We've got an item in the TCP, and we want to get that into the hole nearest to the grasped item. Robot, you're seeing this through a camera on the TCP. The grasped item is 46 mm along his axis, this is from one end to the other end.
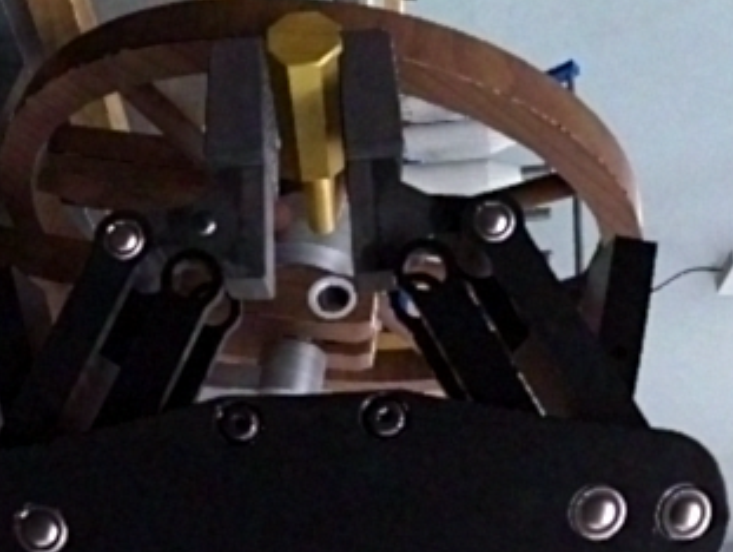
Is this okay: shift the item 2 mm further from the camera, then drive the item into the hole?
No. That move goes the wrong way. Move the item 2 mm nearer to the camera. Then slide it straight in.

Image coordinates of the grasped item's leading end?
(322, 224)

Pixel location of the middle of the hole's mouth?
(332, 297)

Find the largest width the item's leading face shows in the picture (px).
29

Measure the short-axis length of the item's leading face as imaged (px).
24

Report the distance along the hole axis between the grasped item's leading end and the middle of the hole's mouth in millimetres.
22 mm

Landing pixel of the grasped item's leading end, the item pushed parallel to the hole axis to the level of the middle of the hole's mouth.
(330, 287)

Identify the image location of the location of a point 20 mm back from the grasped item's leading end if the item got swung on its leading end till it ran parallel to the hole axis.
(313, 153)
